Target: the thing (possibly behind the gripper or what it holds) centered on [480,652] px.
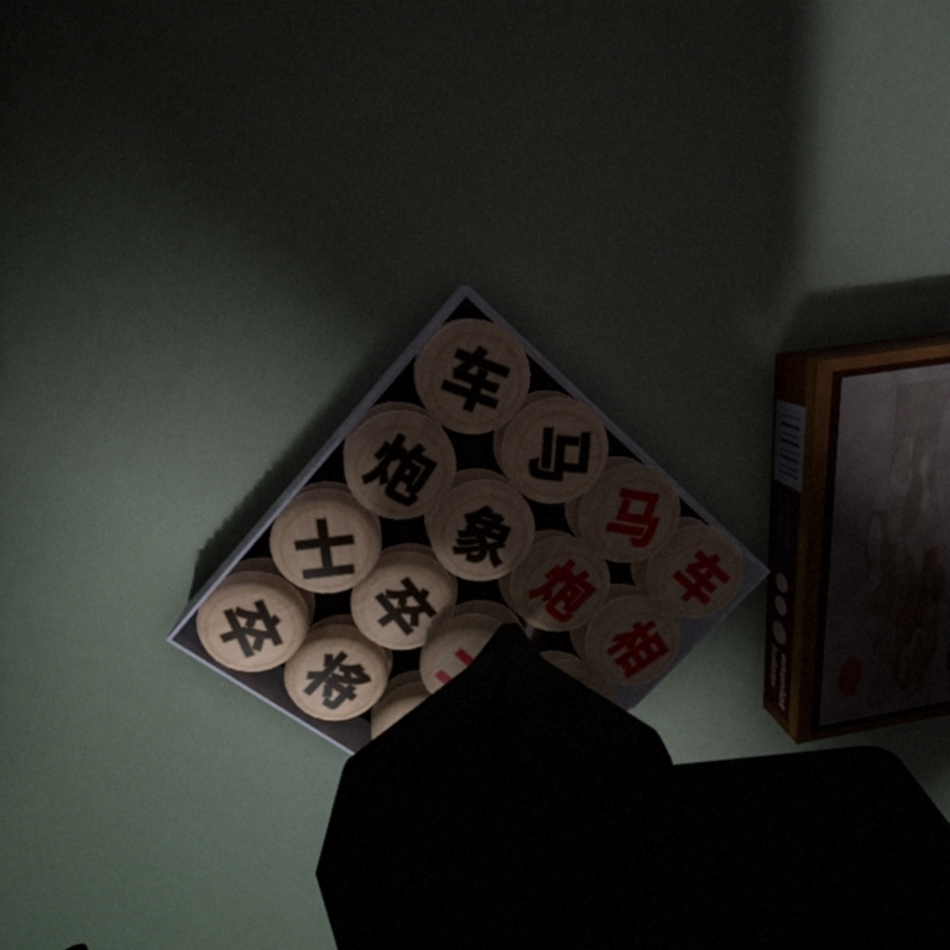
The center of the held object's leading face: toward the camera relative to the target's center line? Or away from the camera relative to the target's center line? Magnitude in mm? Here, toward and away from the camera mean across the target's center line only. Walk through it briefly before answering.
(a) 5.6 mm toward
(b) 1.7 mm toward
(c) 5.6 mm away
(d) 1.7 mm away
Leading end at (471, 653), target at (480, 652)
Gap along the axis ≈ 8.2 mm
Pushed straight on, it lands at (467, 637)
Its miss has a component of 17.7 px toward the camera
Scale that way ≈ 3.16 px/mm
Offset = 17.7 / 3.16 = 5.6 mm
Final answer: a

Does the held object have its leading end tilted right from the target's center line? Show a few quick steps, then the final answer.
Leading end at (471, 653)
10 mm back along its center line: (473, 676)
If it were straight, that would be at (477, 675)
The difference has a component of 3.8 px left
At about 4.05 px/mm, that's 3.8 / 4.05 = 0.9 mm
Its back end leans asin(0.9 / 10) = 5° that way, so its leading end points right
Final answer: Yes

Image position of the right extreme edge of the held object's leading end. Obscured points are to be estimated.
(518, 643)

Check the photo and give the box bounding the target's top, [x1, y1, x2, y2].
[435, 612, 524, 690]

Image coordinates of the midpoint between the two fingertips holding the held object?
(512, 645)

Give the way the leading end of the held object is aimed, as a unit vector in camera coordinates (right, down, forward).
[-0.05, -0.30, 0.95]
